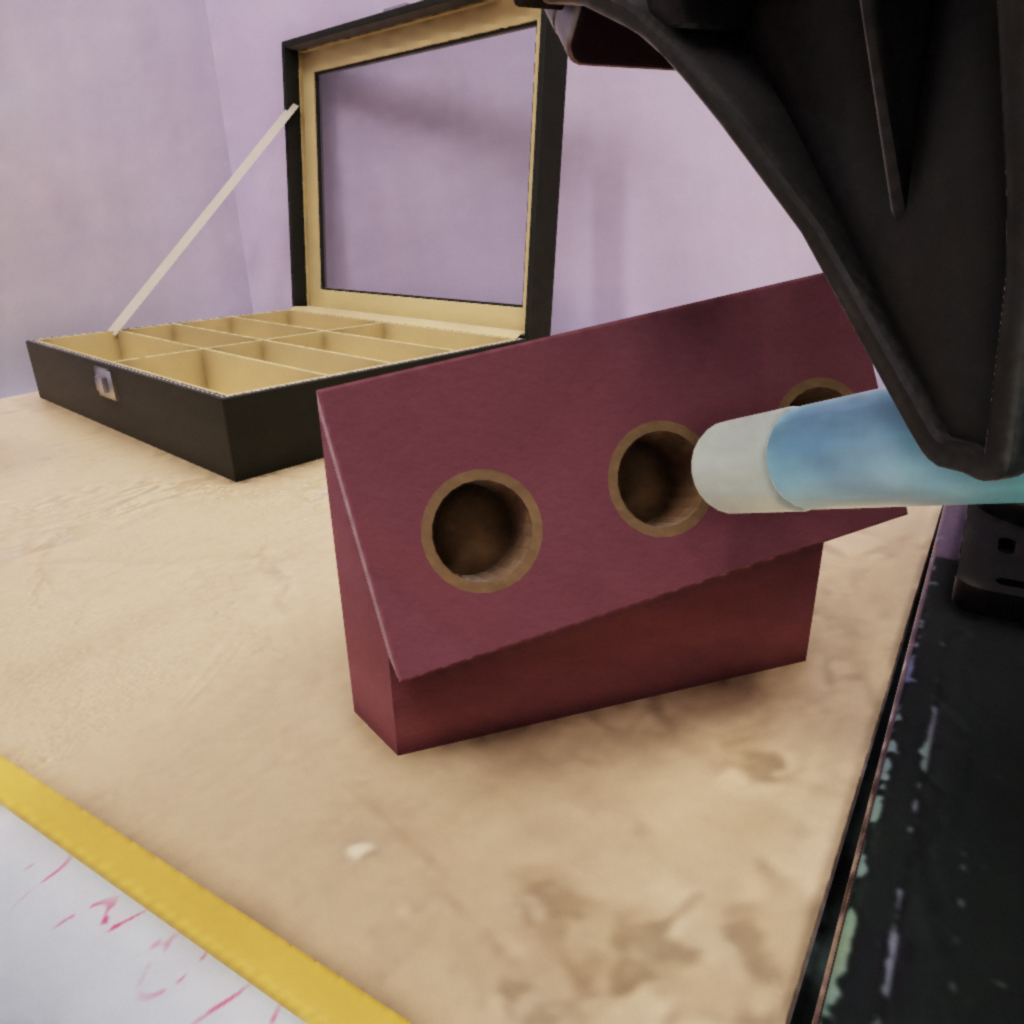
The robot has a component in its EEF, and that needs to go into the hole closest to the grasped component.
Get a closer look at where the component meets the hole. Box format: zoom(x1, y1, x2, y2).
zoom(450, 300, 900, 750)
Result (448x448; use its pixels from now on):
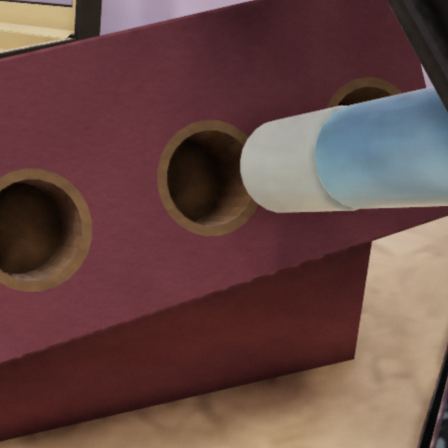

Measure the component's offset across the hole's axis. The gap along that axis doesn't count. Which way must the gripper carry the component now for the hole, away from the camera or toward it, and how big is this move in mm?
Toward the camera, 7.2 mm.

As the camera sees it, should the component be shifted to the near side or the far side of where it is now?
the near side

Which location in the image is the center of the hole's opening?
[211, 178]

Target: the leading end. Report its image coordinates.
[275, 167]

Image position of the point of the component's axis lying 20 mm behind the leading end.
[337, 159]

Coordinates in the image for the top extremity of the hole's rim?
[206, 130]

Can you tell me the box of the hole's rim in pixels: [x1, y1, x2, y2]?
[167, 130, 255, 225]

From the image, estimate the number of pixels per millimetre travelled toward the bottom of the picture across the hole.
4.1

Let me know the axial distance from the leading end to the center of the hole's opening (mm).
17.7

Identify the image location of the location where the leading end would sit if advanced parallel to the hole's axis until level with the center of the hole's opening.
[238, 171]
